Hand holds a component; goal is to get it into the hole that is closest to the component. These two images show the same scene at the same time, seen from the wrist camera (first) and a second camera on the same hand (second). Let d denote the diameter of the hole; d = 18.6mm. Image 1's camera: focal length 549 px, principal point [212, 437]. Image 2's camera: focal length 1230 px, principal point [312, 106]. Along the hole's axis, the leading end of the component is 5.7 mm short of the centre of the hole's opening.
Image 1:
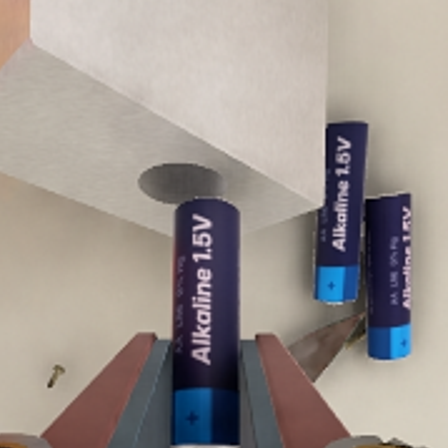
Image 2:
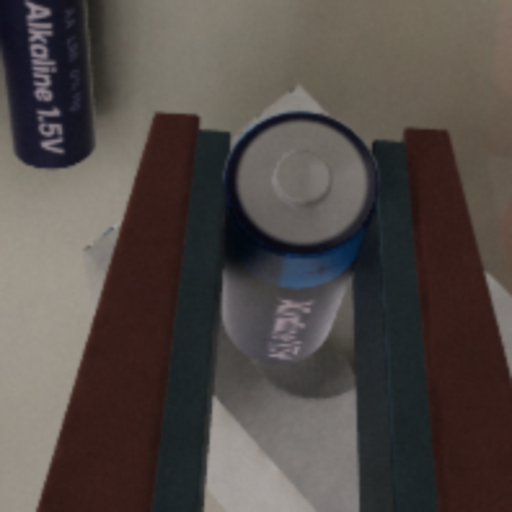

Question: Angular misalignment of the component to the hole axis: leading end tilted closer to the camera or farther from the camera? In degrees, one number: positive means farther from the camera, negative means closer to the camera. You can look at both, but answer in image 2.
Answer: +6
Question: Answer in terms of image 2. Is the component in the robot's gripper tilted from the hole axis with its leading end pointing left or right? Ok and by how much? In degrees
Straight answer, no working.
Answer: 0°
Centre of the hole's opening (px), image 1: [182, 186]
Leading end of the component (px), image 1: [206, 214]
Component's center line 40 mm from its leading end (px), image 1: [205, 404]
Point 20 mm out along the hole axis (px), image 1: [180, 281]
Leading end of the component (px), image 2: [277, 309]
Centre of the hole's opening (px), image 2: [314, 327]
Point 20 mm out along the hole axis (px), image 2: [331, 273]
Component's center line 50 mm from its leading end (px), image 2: [303, 176]
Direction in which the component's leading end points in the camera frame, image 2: [-0.07, 0.38, 0.92]
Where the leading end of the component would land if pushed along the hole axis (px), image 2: [274, 323]
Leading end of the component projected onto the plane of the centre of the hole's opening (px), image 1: [207, 187]
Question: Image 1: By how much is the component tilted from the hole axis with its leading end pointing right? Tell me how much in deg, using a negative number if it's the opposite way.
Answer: -1
